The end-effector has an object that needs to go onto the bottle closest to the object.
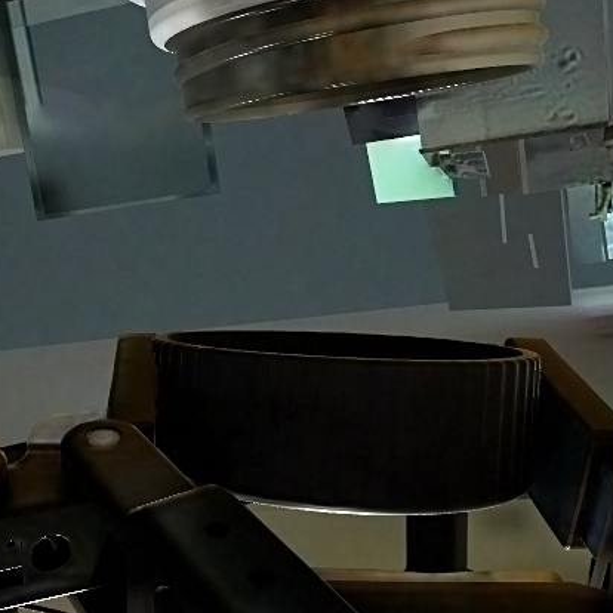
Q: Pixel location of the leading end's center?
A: (339, 342)
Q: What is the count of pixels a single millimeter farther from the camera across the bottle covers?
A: 0.4
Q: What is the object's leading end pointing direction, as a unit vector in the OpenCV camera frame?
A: [0.03, -1.00, -0.06]
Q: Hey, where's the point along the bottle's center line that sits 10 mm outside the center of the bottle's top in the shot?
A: (363, 157)
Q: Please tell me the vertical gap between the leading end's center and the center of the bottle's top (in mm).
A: 42.0
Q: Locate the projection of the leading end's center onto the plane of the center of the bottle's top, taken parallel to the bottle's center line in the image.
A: (312, 104)
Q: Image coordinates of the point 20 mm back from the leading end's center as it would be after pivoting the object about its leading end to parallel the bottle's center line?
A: (350, 447)
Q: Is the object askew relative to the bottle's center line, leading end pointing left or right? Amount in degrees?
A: 9 deg right
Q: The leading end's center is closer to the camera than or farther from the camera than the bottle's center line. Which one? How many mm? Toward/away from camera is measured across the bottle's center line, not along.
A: Unclear from this view: probably between 4.0 mm closer and 13.0 mm farther. I'd look again from closer, or from another side.
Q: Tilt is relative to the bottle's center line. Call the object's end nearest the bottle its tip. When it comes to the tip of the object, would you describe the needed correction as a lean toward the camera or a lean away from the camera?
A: Toward
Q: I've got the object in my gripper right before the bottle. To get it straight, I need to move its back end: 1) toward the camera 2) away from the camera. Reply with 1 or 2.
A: 2
